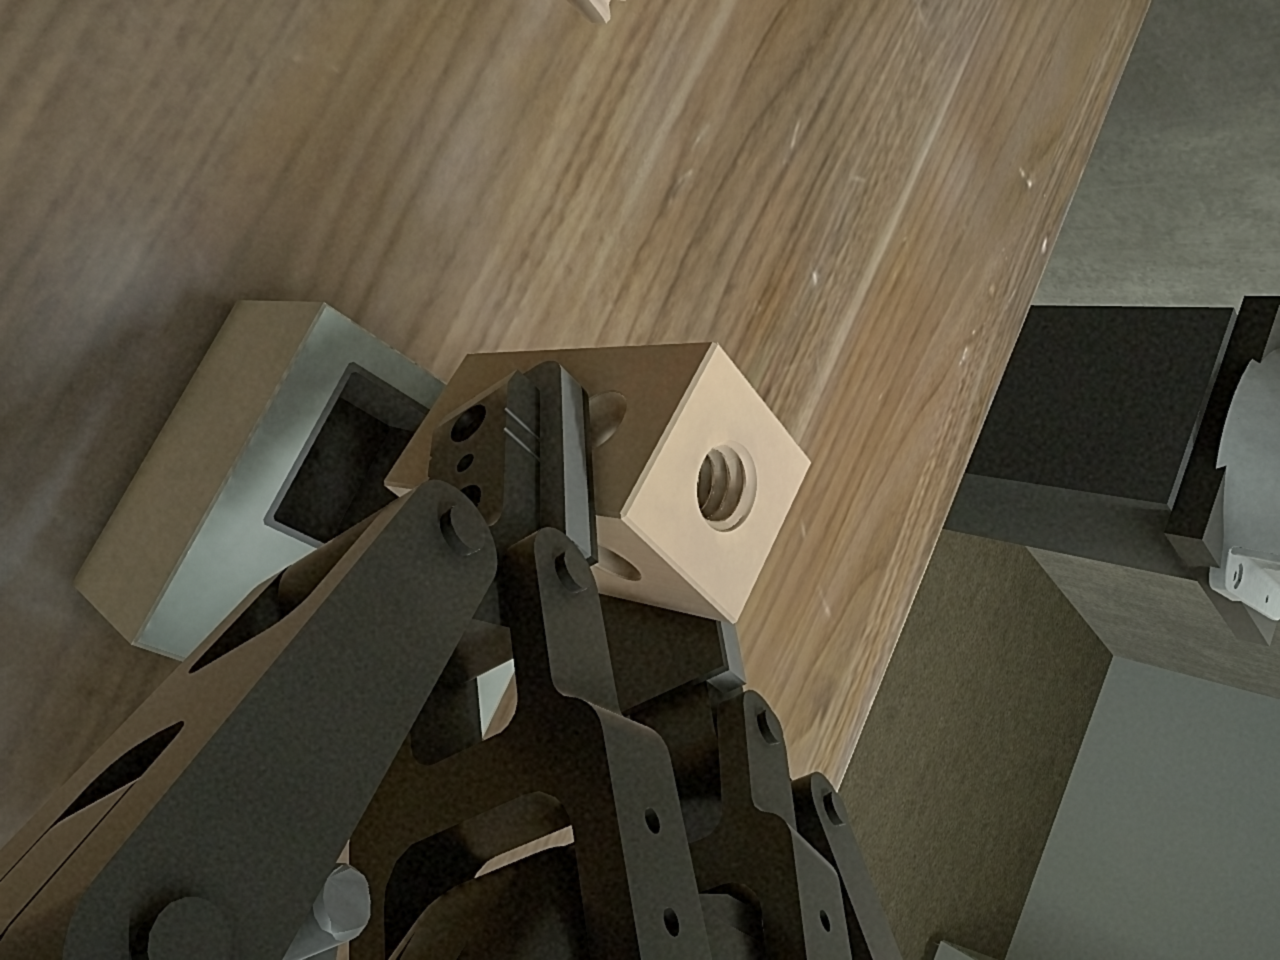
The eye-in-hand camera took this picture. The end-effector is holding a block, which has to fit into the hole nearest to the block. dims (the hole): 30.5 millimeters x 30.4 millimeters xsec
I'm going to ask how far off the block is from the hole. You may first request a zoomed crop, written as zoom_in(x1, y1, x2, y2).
zoom_in(270, 180, 960, 870)
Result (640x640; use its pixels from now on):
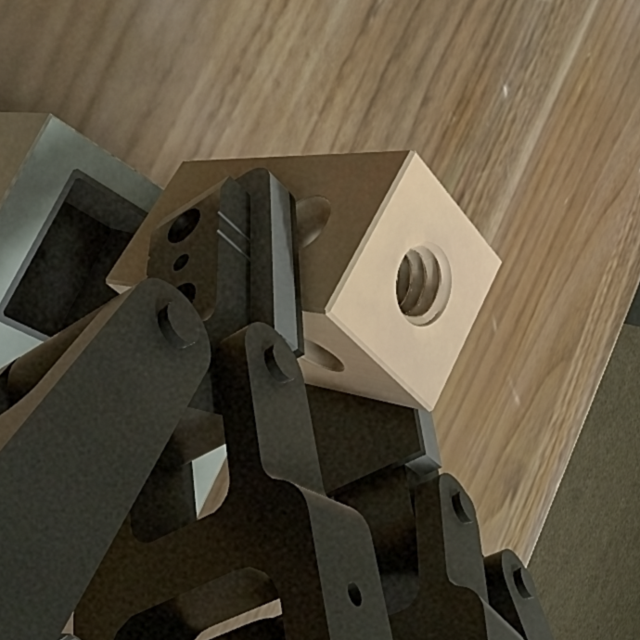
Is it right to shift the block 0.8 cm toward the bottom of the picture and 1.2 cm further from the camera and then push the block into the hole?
No. That move goes the wrong way. Swing the block's rear end 5° toward the bottom of the picture, pivoting on its leading end. Twist it 9° anticlockwise, as seen from its rear end. Shift the block 0.8 cm toward the bottom of the picture and 1.2 cm nearer to the camera. Then slide it straight in.
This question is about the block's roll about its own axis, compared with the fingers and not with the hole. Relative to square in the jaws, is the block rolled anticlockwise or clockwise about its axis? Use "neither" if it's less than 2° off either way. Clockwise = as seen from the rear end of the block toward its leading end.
neither
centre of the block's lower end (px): [194, 262]
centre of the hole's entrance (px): [103, 278]
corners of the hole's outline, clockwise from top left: [77, 176], [191, 246], [127, 373], [1, 314]
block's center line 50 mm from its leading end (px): [371, 279]
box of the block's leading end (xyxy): [102, 159, 273, 361]
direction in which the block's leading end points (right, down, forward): [-0.70, -0.07, 0.71]
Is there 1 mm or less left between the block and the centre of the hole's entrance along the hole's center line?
no
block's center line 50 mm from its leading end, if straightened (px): [360, 303]
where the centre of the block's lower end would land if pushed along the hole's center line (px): [163, 254]
